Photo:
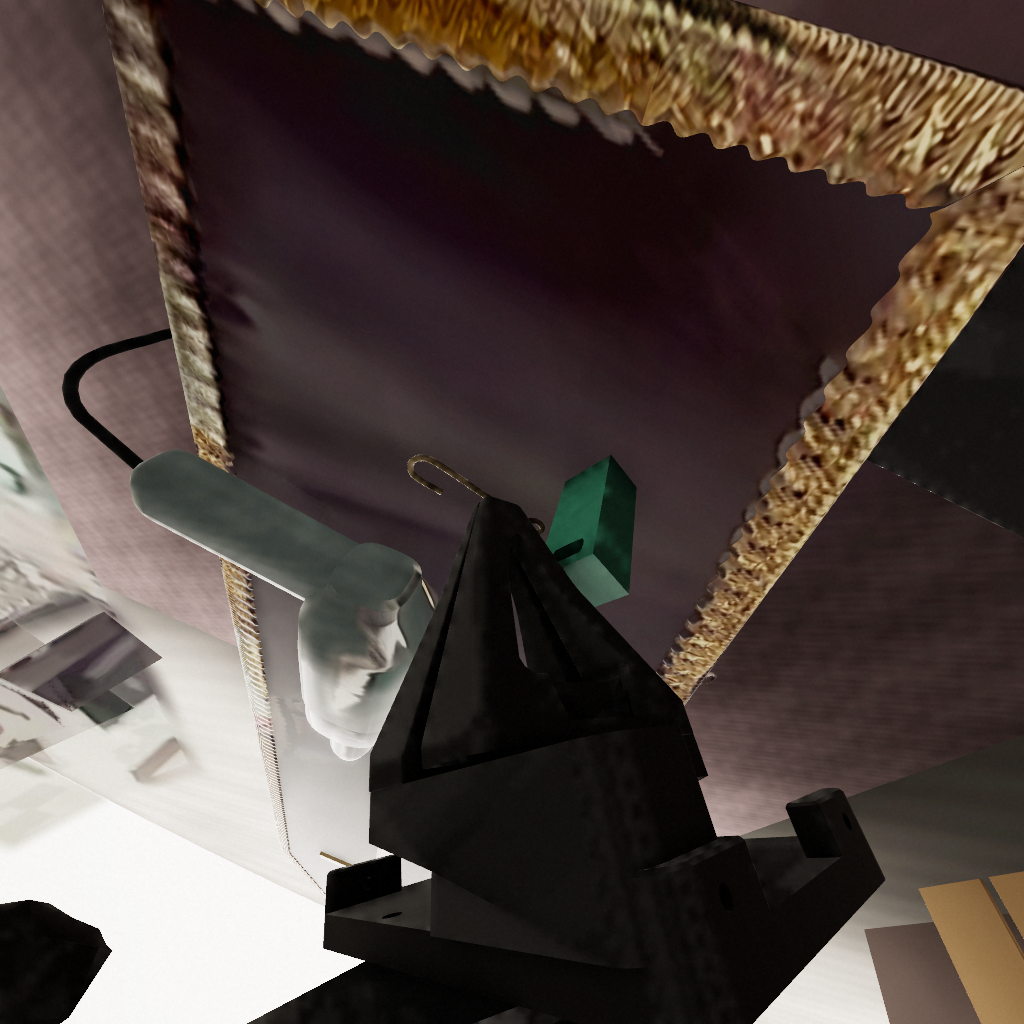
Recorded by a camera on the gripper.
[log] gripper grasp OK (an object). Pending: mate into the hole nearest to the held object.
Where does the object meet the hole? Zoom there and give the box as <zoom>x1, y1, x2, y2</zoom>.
<zoom>500, 500, 600, 600</zoom>
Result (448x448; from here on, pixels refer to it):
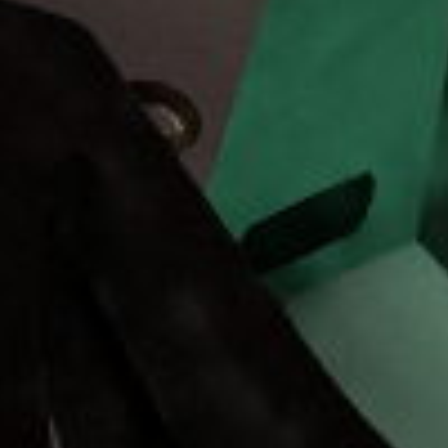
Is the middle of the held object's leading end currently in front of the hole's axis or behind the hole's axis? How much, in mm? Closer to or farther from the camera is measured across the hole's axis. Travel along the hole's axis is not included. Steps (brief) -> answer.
Leading end at [190, 147], hole at [300, 228]
Gap along the axis ≈ 10.5 mm
Pushed straight in, it lands at [273, 239]
Its miss has a component of 9.9 px away from the viewer
Scale that way ≈ 5.71 px/mm
Offset = 9.9 / 5.71 = 1.7 mm
=> Behind, 1.7 mm
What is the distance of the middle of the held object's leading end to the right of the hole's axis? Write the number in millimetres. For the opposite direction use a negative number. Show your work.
Leading end at [190, 147], hole at [300, 228]
Gap along the axis ≈ 10.5 mm
Pushed straight in, it lands at [273, 239]
Its miss has a component of 26.8 px to the left
Scale that way ≈ 12.8 px/mm
Offset = 26.8 / 12.8 = 2.1 mm
=> -2.1
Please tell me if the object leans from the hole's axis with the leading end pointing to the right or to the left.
Right
